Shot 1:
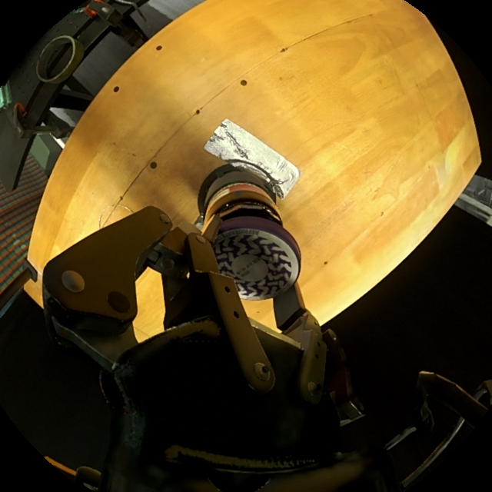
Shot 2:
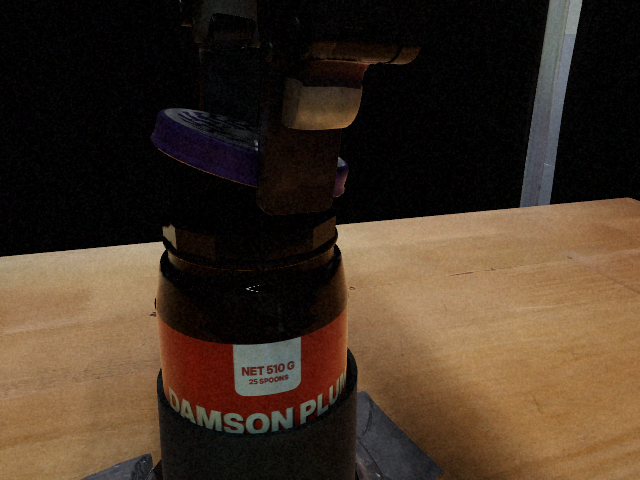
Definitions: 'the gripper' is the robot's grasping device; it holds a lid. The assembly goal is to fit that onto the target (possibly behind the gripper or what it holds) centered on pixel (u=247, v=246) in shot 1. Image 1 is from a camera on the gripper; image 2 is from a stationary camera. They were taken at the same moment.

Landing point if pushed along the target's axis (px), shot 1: (248, 249)

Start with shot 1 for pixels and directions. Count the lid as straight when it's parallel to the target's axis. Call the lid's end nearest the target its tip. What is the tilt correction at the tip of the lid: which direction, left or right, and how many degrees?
Left, 14.7°

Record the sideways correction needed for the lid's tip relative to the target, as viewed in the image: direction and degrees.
Left, 14.7°
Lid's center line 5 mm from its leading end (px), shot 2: (254, 150)
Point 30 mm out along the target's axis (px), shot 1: (252, 269)
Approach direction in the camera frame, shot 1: [-0.09, -0.45, 0.89]
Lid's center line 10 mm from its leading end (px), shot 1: (249, 270)

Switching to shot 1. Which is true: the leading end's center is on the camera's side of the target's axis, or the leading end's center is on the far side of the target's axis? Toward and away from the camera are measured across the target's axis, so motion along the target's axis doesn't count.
Far side
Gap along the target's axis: 15 mm
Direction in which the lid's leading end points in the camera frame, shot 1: [0.14, -0.60, 0.79]

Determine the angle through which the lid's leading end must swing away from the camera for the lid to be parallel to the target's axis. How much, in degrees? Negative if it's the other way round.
7.7

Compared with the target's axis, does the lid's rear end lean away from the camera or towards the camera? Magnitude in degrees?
Away, 7.7°
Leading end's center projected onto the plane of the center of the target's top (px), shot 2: (252, 204)
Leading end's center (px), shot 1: (251, 259)
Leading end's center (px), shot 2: (250, 163)
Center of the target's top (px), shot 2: (251, 207)

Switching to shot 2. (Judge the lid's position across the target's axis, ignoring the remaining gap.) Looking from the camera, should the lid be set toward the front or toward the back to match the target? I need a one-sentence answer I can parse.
It should be set toward the front.

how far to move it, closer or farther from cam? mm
closer, 3 mm
